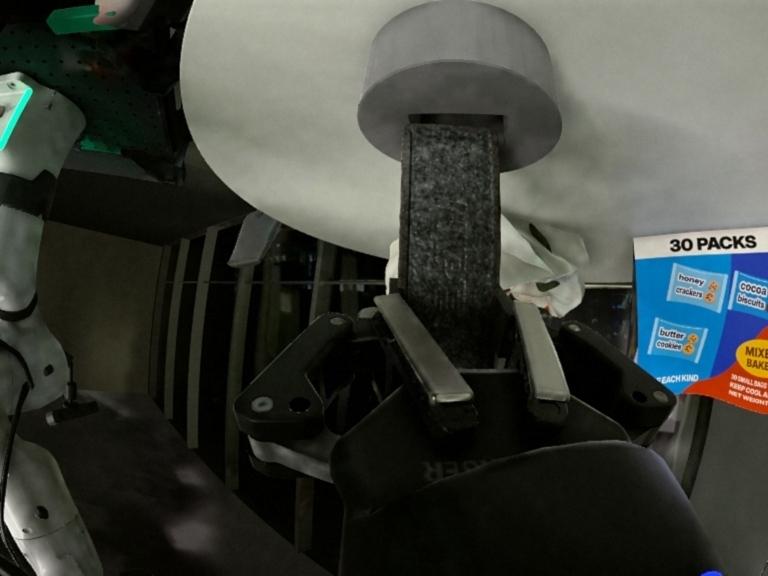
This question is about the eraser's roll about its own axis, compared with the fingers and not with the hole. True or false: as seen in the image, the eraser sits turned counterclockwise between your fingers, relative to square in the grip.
True

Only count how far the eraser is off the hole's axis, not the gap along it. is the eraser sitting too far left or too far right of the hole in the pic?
too far left

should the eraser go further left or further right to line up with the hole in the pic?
further right

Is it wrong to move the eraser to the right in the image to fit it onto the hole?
No

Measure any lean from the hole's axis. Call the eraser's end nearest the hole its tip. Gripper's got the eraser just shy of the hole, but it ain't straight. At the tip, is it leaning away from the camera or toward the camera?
Toward

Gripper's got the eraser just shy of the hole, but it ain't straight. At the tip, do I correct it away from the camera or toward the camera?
Away

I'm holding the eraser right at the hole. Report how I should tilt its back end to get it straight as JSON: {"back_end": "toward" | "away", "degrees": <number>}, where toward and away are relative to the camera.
{"back_end": "toward", "degrees": 8}

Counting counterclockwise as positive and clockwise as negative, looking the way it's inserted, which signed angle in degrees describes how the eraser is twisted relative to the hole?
-11°

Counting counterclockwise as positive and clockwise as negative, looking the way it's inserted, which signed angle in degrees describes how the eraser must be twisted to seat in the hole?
11°

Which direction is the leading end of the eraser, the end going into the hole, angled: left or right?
left

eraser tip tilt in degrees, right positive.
-3

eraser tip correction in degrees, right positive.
3
